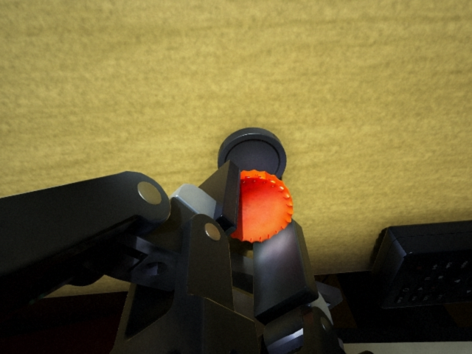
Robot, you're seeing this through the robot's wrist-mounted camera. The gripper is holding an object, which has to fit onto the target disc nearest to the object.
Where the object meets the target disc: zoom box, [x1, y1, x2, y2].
[160, 110, 330, 280]
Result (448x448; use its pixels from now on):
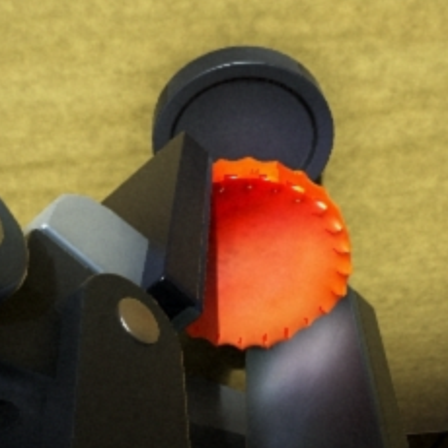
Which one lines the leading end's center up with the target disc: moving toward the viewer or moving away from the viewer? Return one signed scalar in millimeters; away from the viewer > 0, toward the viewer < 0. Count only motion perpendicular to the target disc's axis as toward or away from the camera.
-6
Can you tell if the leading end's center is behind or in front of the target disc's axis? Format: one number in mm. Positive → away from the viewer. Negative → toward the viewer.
6
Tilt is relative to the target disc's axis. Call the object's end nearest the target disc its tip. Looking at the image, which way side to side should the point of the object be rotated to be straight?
Left
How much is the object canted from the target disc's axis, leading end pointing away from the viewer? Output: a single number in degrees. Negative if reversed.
8
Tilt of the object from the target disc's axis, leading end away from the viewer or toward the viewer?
Away
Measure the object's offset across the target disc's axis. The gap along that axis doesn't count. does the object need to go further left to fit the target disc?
no
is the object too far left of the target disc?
yes
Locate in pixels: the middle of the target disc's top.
[243, 144]
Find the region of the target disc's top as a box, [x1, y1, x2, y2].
[152, 60, 334, 216]
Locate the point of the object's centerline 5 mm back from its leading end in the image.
[245, 264]
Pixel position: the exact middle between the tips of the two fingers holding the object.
[231, 259]
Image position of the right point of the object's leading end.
[347, 233]
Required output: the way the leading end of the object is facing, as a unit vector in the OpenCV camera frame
[0.06, -0.47, 0.88]
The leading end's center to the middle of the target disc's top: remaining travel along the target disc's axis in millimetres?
20 mm
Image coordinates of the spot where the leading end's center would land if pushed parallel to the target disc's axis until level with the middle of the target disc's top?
[233, 174]
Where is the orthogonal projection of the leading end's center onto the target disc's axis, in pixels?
[257, 213]
